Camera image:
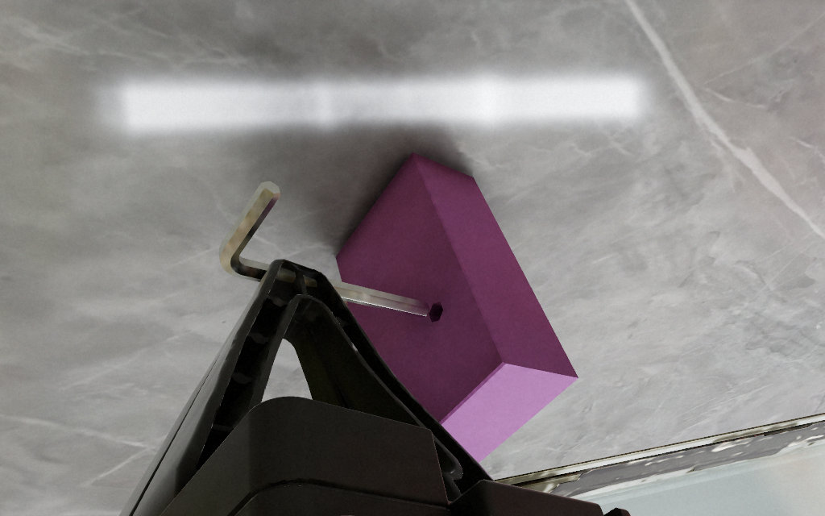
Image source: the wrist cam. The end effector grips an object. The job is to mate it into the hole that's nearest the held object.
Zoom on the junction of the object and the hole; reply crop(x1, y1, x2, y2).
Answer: crop(320, 200, 490, 370)
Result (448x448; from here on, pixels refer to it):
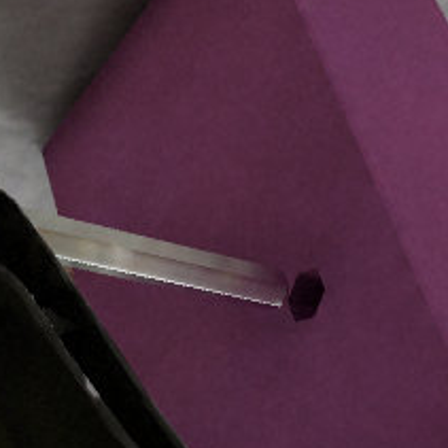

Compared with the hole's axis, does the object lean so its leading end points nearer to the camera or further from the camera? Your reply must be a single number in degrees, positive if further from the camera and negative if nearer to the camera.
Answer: 5

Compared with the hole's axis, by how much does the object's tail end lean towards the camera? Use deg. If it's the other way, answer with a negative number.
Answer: 5
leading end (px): (277, 290)
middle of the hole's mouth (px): (305, 295)
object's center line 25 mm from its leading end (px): (85, 243)
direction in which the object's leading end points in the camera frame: [0.74, 0.23, 0.63]
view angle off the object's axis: 49 degrees
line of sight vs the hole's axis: 52 degrees
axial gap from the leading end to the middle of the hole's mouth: 3.5 mm
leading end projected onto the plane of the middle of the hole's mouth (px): (304, 297)
